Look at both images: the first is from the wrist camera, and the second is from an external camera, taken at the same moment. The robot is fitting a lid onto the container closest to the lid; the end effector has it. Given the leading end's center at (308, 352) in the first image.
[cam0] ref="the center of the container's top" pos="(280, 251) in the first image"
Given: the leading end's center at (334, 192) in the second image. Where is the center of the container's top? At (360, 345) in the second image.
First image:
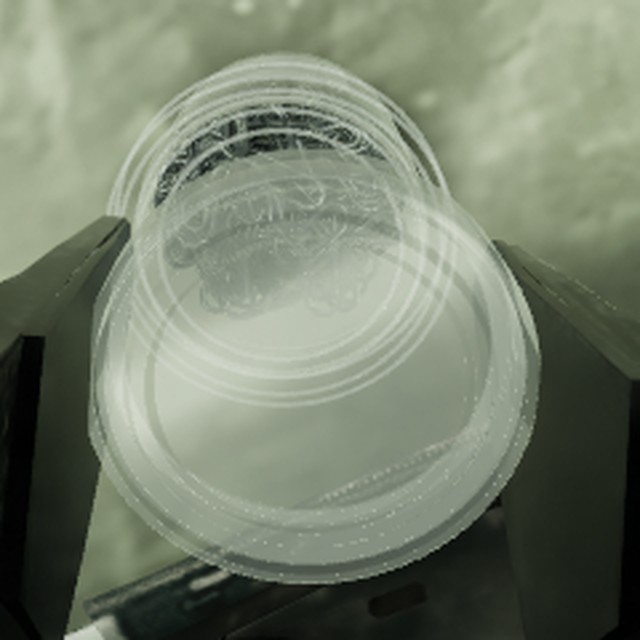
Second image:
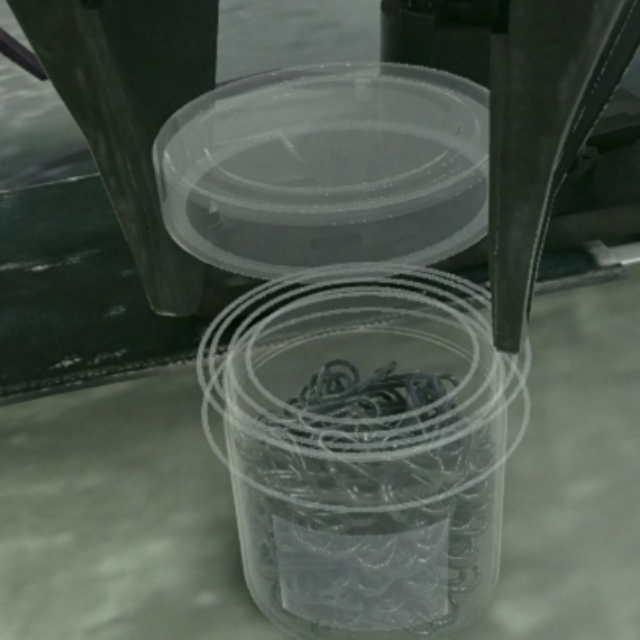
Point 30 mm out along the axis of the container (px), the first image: (277, 326)
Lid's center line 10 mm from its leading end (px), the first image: (310, 386)
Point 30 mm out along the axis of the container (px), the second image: (353, 196)
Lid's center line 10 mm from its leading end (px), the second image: (331, 138)
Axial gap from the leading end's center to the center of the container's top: 27.9 mm
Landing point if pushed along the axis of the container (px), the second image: (342, 328)
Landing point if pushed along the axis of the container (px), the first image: (306, 278)
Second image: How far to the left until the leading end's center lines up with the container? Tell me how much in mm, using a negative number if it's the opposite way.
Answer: -3.1
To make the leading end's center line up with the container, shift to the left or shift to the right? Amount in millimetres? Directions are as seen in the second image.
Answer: Right, 3.1 mm
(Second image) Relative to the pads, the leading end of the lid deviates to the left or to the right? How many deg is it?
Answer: 0°
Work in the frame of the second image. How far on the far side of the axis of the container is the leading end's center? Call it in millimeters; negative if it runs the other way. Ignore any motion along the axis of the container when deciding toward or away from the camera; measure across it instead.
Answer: +5.7
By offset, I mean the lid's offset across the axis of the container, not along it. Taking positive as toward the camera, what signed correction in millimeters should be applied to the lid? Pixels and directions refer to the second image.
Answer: +5.7 mm
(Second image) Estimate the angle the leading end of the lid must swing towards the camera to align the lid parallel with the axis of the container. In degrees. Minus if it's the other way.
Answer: 0
